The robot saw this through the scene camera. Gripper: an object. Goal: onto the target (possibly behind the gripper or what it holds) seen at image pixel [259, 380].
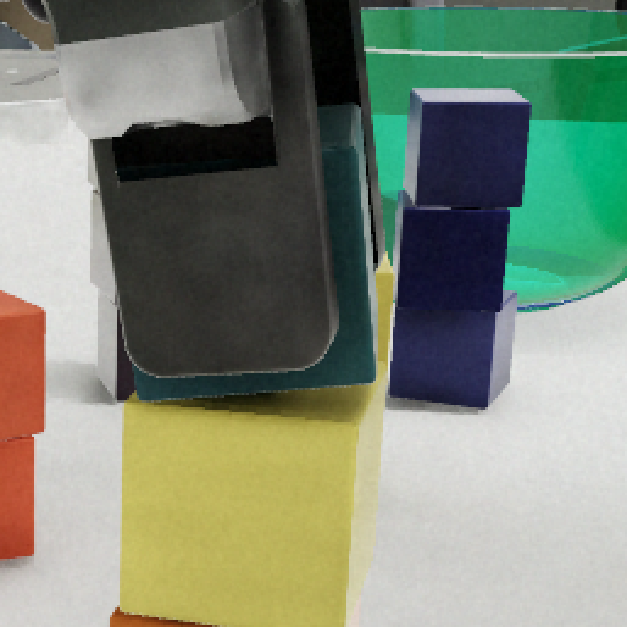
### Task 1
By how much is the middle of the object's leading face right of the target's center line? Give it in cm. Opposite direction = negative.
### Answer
0.02

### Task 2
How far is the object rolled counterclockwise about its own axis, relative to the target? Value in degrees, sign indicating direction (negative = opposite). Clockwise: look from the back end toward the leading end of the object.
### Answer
7

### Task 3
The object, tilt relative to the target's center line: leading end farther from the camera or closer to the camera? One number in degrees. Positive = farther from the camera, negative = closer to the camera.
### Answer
3

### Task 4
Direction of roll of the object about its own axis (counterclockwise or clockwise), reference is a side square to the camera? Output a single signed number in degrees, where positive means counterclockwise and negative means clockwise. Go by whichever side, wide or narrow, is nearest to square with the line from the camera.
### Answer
-6
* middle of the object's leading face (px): [262, 357]
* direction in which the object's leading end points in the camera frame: [0.16, 0.93, 0.34]
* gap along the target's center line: 0.27 cm
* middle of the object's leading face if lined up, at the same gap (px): [260, 357]
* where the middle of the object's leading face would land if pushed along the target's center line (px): [261, 380]
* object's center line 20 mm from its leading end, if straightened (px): [270, 181]
